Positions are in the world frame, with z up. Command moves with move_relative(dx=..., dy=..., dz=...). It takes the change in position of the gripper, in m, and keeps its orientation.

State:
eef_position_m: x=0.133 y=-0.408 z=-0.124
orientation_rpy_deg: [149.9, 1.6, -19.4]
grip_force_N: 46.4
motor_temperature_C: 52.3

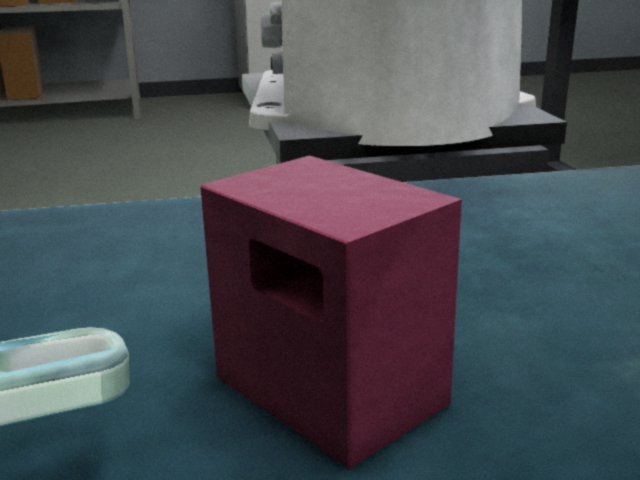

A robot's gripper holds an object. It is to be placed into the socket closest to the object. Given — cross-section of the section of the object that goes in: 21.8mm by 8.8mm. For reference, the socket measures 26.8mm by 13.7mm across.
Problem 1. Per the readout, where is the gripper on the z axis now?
-0.124
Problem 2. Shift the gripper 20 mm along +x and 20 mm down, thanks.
move_relative(dx=0.020, dy=0.000, dz=-0.020)
